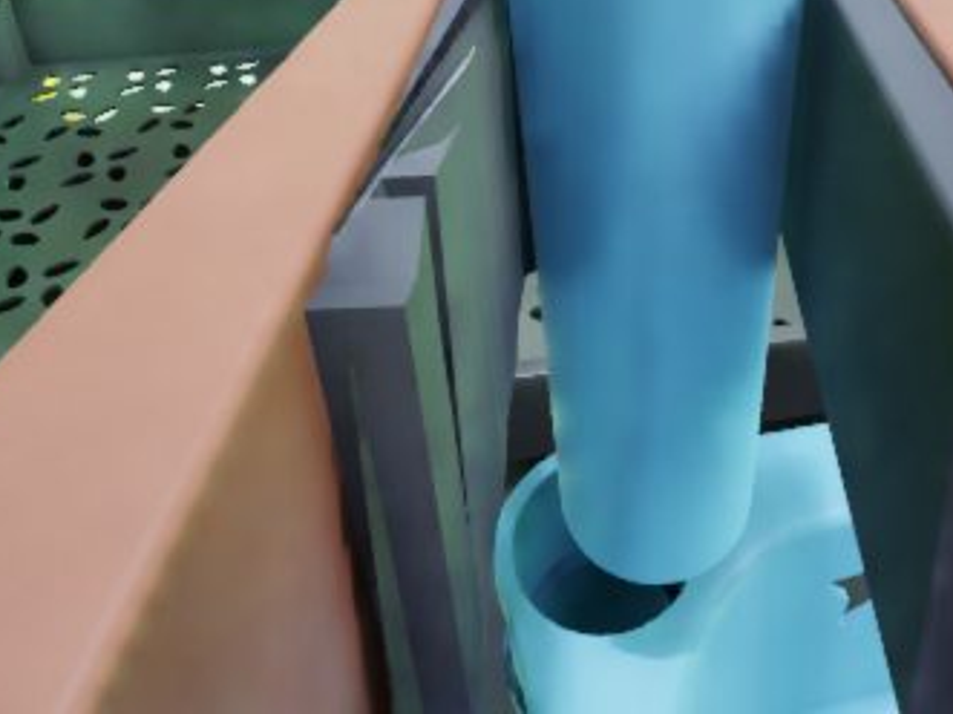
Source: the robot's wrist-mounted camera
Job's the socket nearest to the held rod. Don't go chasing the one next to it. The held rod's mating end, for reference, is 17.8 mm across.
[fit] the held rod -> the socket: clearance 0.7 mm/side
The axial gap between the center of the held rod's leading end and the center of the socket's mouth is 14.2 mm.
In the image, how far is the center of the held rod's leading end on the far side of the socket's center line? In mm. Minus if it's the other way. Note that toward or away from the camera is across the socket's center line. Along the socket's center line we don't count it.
-5.0
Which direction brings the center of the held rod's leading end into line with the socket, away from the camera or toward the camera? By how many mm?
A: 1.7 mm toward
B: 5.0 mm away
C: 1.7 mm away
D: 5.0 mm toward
B
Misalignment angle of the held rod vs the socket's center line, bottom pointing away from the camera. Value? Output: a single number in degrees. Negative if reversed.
-0.3
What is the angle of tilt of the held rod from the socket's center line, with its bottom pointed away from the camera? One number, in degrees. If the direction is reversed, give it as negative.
-0.3
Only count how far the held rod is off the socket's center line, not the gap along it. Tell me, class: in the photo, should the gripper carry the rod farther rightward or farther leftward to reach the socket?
It should carry it farther leftward.
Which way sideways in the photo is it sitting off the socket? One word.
right
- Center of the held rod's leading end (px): (655, 495)
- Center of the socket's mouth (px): (604, 535)
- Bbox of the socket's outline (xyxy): [511, 453, 695, 633]
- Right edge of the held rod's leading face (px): (749, 493)
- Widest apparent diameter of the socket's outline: 187 px
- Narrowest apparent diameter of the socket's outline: 177 px
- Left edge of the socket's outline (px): (511, 536)
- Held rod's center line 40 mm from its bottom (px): (655, 147)
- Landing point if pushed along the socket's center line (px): (653, 583)
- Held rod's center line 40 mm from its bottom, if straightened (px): (665, 148)
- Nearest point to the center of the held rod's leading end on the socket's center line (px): (602, 448)
